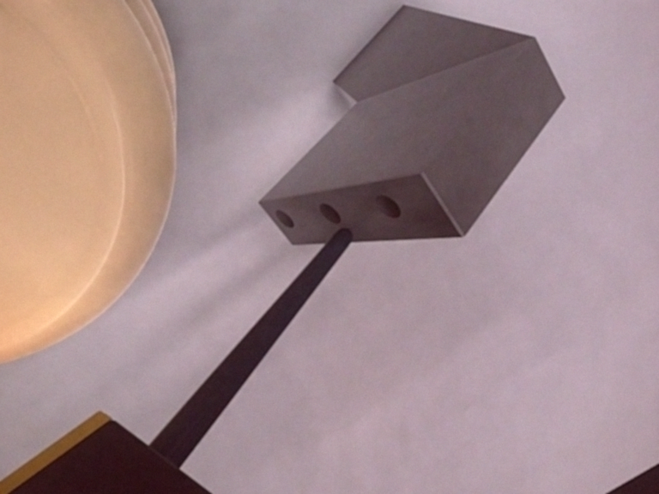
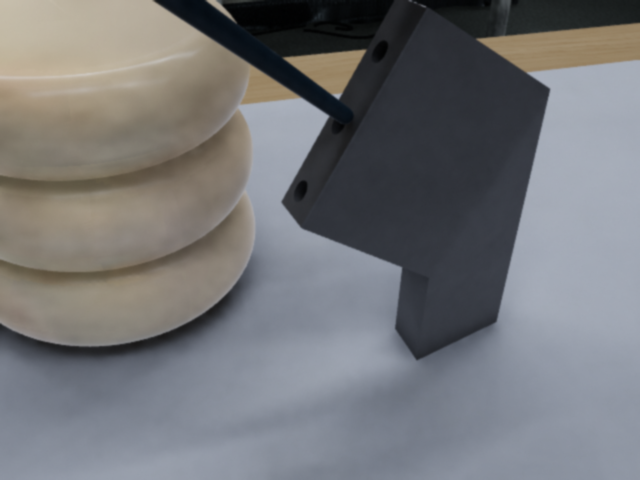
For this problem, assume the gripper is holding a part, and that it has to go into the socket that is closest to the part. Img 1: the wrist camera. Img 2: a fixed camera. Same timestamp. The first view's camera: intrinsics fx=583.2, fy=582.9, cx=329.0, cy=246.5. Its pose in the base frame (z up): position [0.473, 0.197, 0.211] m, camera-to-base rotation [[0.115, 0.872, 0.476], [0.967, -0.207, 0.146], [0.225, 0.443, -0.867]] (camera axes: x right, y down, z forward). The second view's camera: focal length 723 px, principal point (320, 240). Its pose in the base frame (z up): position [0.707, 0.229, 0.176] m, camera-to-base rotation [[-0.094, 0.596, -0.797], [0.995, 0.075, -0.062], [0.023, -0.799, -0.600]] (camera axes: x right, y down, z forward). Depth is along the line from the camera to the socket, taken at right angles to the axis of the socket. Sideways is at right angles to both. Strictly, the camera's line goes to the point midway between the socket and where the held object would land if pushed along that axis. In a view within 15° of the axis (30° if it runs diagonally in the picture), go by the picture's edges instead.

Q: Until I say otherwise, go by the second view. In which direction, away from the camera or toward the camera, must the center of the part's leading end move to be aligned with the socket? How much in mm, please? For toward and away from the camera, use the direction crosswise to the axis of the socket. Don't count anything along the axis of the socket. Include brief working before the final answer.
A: The second view: leading end at (350, 119), socket at (338, 123)
The first view: leading end at (348, 231), socket at (330, 213)
Let g be the gap along the axis, d the offset away from the second view's camera, and s the offset downward in the second view
s ≈ -2.3 mm
In the second view it looks -2.4 mm out along the axis: 0.87 g + 0.5 d = -2.4
In the first view it looks 6.2 mm across the axis (right is positive): -0.96 d - 0.27 s = 6.2
Solving: g = 0.6 mm, d = -5.8 mm
=> away, 5.8 mm

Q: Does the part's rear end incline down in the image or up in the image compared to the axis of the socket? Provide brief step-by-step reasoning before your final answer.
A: Leading end at (350, 119)
50 mm back along its center line: (191, 8)
If it were straight, that would be at (179, 32)
The difference has a component of 26.9 px up in the image
At about 4.54 px/mm, that's 26.9 / 4.54 = 5.9 mm
Its rear end leans asin(5.9 / 50) = 7° that way, so its leading end points down in the image
=> up
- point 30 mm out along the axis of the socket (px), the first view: (249, 303)
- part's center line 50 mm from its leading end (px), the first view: (214, 394)
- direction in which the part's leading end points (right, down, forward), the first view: [0.54, -0.65, 0.54]
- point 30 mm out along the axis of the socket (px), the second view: (244, 76)
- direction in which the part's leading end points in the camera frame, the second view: [0.74, 0.41, 0.53]
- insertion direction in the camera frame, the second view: [0.79, 0.30, 0.53]
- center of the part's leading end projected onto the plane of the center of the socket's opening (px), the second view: (352, 120)
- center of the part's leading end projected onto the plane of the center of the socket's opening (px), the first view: (349, 229)
